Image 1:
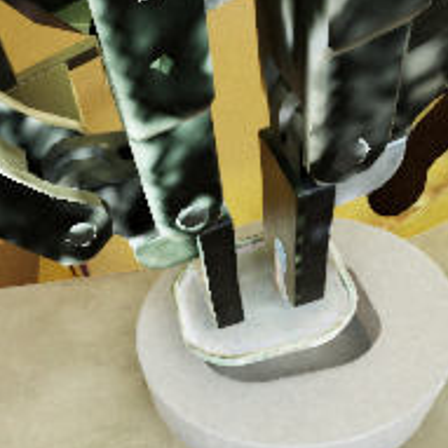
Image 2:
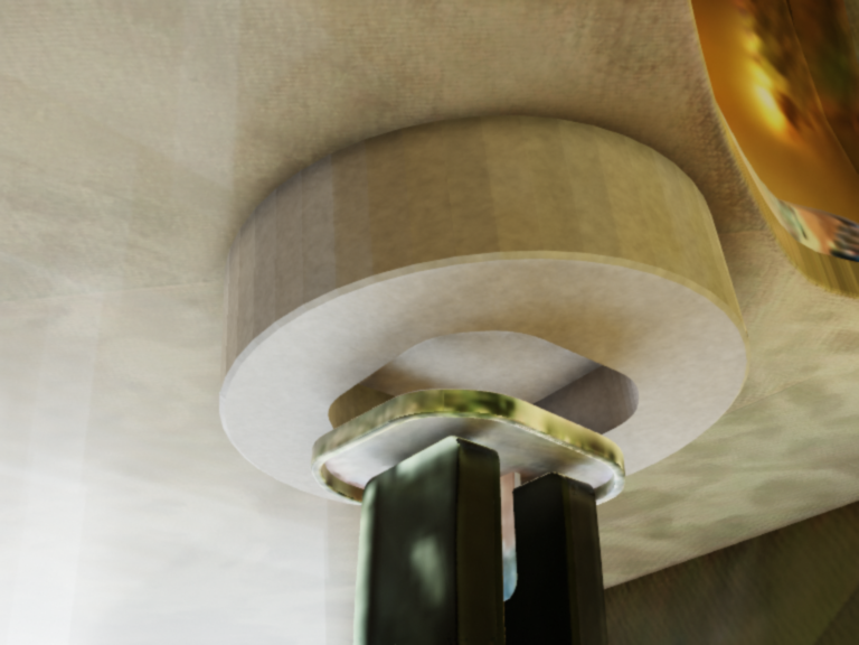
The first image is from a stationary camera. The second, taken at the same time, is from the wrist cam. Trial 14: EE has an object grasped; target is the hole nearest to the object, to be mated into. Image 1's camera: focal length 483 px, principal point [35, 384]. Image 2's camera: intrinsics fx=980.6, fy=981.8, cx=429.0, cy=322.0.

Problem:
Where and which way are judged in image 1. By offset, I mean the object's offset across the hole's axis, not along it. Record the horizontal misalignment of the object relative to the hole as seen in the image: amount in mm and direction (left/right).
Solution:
5.2 mm left
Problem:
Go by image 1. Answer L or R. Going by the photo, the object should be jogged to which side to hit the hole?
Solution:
R
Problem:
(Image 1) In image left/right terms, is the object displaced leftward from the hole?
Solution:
Yes
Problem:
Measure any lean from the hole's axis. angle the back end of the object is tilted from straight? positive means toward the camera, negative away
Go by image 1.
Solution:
+5°
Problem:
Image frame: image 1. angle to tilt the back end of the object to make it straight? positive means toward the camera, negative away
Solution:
-5°
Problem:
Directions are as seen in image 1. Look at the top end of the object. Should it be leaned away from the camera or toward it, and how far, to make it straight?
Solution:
Away from the camera, 5 degrees
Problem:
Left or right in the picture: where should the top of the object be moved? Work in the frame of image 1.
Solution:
Right
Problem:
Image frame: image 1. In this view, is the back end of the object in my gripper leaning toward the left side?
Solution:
Yes
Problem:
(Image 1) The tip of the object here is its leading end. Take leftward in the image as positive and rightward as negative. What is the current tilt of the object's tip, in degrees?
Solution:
-2°
